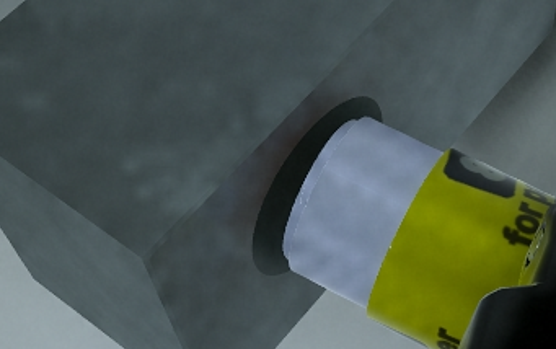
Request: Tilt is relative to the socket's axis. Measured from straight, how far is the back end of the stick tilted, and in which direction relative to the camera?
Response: 10.4°, away from the camera
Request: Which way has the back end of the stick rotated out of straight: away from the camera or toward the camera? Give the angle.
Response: Away from the camera, 10.4°
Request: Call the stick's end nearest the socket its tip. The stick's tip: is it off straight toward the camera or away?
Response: Toward, by 10.4°.
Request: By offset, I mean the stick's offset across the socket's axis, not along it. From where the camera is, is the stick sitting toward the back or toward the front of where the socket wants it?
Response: front
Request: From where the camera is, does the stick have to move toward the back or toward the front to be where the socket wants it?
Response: back
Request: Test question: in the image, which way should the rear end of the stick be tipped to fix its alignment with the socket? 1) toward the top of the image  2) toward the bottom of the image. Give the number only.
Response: 2
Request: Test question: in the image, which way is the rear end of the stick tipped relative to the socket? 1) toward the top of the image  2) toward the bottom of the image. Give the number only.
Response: 1
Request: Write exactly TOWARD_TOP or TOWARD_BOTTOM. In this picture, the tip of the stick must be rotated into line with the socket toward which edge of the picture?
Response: TOWARD_TOP
